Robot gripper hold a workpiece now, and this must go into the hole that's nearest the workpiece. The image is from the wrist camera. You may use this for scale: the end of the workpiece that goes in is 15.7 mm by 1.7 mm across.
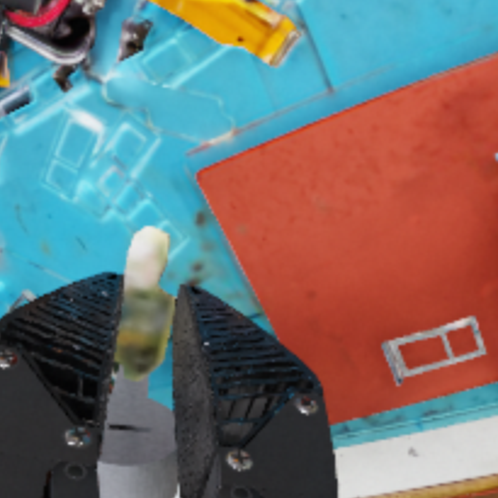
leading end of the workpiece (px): [134, 380]
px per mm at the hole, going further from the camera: 2.1
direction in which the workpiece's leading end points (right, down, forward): [-0.09, 0.86, 0.50]
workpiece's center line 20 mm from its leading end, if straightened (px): [138, 317]
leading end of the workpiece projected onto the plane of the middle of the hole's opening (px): [131, 435]
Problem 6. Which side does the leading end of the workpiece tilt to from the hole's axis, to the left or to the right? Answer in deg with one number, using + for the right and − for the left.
0
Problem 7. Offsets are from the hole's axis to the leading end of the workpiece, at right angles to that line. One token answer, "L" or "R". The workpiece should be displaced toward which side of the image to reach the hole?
L
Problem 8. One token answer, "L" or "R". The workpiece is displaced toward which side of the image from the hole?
R
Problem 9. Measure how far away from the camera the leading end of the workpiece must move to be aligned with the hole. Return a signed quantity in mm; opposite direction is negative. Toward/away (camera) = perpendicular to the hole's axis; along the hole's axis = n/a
3
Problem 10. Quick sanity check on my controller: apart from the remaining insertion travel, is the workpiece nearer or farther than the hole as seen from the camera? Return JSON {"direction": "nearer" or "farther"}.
{"direction": "nearer"}
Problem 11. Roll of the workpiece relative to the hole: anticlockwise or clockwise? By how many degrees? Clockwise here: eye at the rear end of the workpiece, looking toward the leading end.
7° anticlockwise
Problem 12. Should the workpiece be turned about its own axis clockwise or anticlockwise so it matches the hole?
clockwise
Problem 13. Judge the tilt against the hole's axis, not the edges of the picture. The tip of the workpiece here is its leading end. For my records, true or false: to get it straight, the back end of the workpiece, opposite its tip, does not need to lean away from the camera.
True
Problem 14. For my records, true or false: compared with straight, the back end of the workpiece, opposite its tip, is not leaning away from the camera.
False
